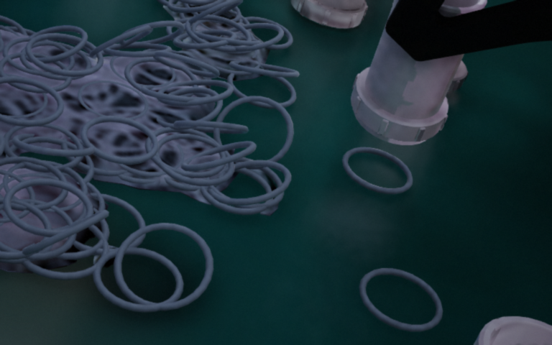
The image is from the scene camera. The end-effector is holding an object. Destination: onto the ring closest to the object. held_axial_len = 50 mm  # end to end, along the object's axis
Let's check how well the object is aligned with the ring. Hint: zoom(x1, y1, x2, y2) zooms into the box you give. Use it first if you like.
zoom(250, 0, 480, 230)
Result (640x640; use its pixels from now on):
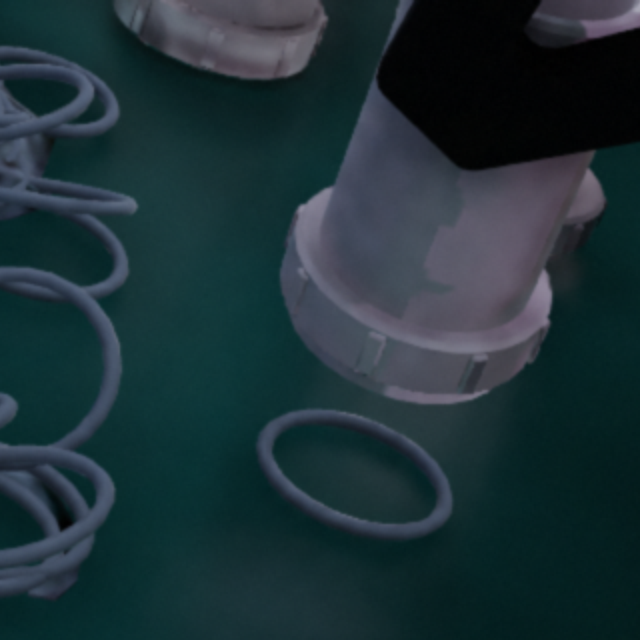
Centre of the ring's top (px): [357, 467]
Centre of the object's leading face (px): [397, 327]
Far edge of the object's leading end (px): [423, 264]
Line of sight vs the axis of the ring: 59 deg
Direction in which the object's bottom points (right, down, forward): [-0.22, 0.70, 0.67]
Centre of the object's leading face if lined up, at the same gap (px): [411, 334]
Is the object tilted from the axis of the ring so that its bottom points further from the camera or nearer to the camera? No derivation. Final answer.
Further
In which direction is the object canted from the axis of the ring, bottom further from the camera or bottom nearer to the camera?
Further
